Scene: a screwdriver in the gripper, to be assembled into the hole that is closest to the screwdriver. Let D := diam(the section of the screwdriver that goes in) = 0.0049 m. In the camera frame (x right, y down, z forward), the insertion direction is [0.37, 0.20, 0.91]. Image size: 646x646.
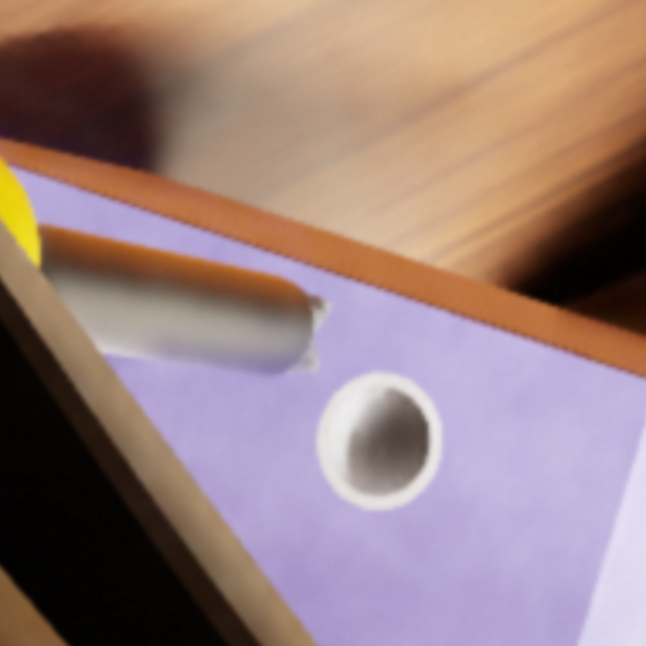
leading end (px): [305, 332]
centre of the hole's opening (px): [379, 441]
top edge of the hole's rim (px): [387, 385]
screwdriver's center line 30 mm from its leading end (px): [82, 290]
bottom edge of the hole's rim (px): [371, 496]
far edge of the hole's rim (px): [329, 433]
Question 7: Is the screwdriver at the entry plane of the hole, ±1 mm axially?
no
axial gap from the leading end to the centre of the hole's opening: 20.7 mm
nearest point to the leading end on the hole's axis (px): [218, 422]
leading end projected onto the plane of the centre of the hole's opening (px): [460, 359]
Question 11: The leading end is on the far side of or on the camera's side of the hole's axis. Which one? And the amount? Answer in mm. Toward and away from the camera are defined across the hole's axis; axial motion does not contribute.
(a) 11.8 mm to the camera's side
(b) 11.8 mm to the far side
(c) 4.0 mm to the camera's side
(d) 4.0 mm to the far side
c
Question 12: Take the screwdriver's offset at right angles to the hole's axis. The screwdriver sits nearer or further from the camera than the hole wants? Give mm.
Nearer, 4.0 mm.
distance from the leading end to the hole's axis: 6.3 mm
